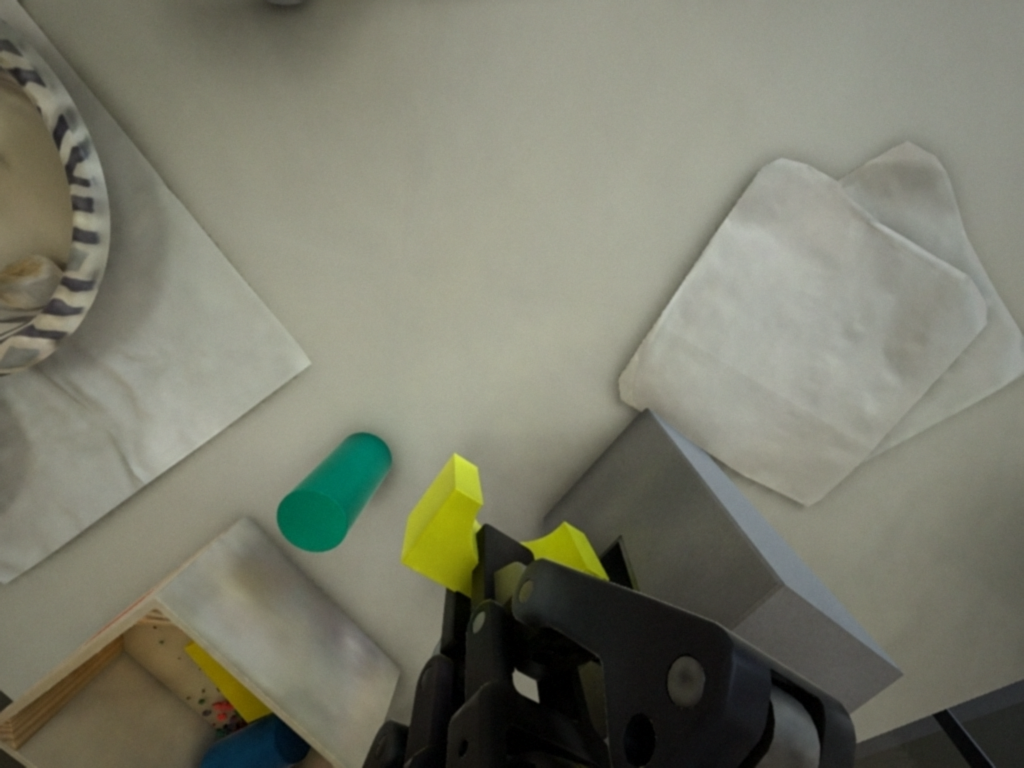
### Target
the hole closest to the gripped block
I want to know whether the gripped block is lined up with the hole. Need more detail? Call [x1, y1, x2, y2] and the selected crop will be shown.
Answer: [310, 350, 680, 720]
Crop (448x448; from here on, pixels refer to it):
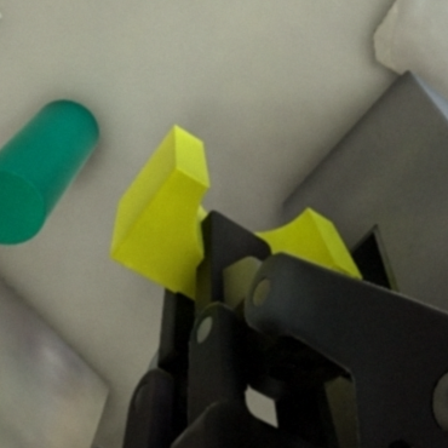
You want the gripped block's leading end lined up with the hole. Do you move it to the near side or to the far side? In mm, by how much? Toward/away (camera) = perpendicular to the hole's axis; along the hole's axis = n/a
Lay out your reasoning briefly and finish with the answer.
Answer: Leading end at (316, 285), hole at (346, 305)
Gap along the axis ≈ 6.7 mm
Pushed straight in, it lands at (333, 297)
Its miss has a component of 14.8 px to the far side
Scale that way ≈ 1.85 px/mm
Offset = 14.8 / 1.85 = 8.0 mm
So: 8.0 mm to the near side
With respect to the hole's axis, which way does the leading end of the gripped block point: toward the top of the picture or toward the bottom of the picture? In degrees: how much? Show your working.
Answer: Leading end at (316, 285)
50 mm back along its center line: (176, 204)
If it were straight, that would be at (180, 191)
The difference has a component of 12.2 px toward the bottom of the picture
At about 3.75 px/mm, that's 12.2 / 3.75 = 3.3 mm
Its rear end leans asin(3.3 / 50) = 4° that way, so its leading end points toward the top of the picture
So: 4° up
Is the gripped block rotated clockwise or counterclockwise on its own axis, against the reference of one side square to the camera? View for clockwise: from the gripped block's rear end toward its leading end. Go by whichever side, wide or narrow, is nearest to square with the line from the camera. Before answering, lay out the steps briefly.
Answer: Across its leading end, its midline runs from (287, 322) to (345, 247)
Square to the camera, that would run from (294, 333) to (337, 239)
So it's rolled about 24° clockwise
So: Clockwise
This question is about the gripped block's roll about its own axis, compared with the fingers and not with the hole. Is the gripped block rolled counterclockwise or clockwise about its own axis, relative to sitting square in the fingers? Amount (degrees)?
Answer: 8° counterclockwise
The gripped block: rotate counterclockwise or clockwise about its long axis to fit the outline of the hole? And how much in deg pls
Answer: 9° clockwise
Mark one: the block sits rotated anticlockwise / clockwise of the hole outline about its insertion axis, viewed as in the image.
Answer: anticlockwise
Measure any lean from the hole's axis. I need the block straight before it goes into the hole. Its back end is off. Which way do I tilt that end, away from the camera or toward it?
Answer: Away from the camera.
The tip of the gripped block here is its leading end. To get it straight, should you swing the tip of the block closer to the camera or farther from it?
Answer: closer
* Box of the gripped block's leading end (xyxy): [278, 221, 363, 360]
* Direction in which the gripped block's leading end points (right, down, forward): [0.80, 0.55, 0.23]
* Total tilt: 6°
